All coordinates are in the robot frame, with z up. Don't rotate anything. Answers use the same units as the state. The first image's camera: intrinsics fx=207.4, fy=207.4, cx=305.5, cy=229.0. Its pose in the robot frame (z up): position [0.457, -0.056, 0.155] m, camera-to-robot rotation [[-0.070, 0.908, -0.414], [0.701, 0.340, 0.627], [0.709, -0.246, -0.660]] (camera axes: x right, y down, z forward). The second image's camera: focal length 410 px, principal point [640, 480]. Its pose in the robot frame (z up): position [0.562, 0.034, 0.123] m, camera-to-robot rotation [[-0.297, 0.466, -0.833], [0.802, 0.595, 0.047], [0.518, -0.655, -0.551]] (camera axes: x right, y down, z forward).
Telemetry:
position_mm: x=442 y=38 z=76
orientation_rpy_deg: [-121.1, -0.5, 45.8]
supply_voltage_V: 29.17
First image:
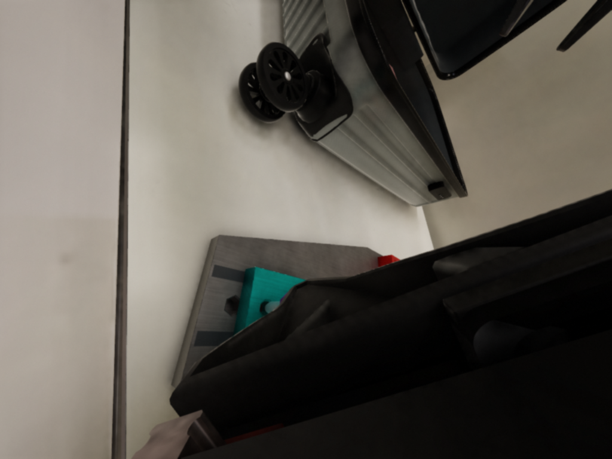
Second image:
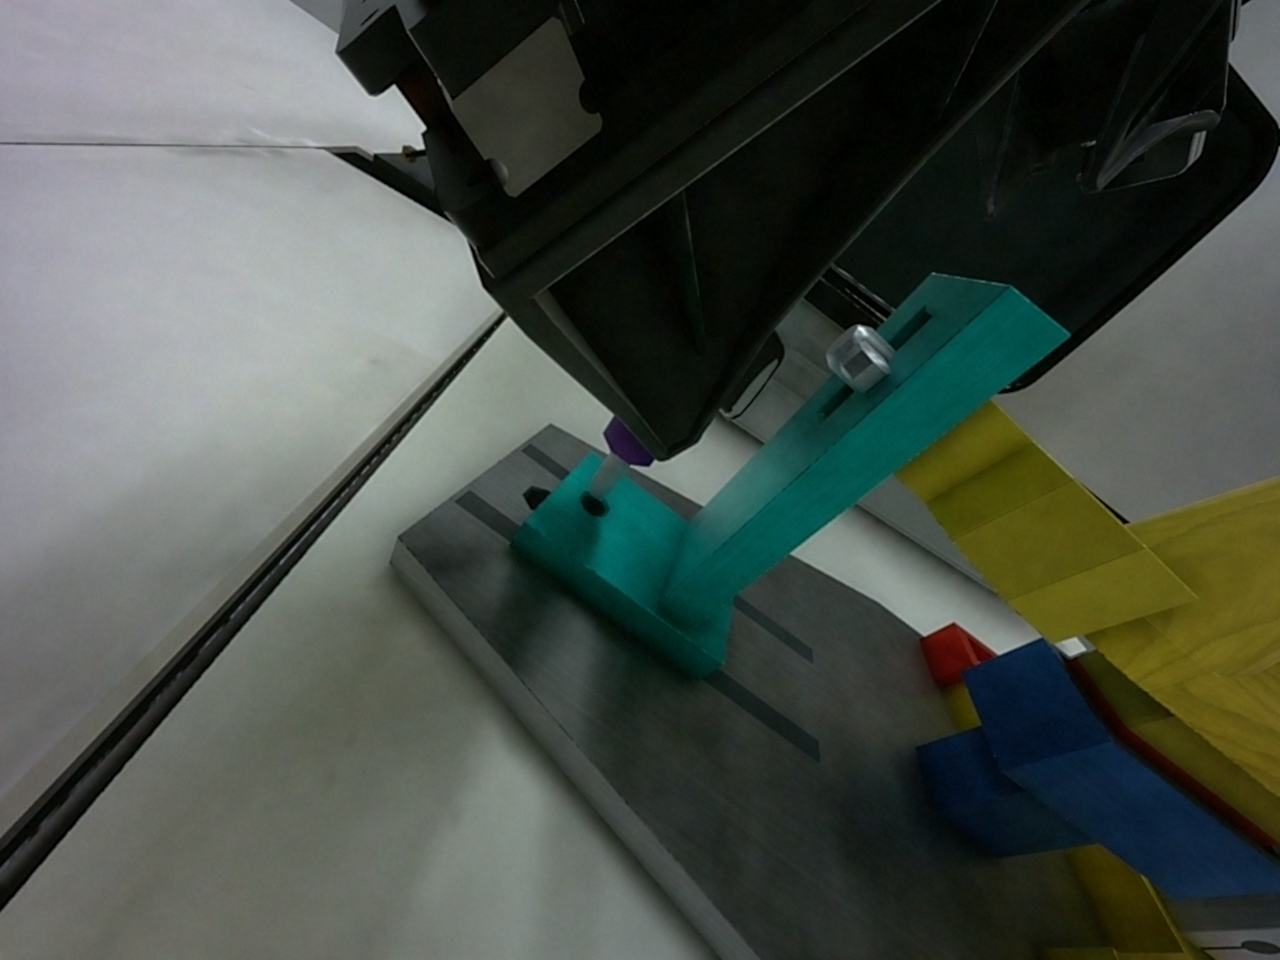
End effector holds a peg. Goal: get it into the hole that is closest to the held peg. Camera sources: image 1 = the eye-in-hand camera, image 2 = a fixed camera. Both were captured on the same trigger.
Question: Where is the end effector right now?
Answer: x=442 y=38 z=76

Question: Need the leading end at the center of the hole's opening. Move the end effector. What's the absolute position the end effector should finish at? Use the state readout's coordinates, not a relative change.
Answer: x=442 y=40 z=72

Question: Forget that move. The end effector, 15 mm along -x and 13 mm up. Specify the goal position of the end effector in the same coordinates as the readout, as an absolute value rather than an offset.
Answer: x=427 y=38 z=89
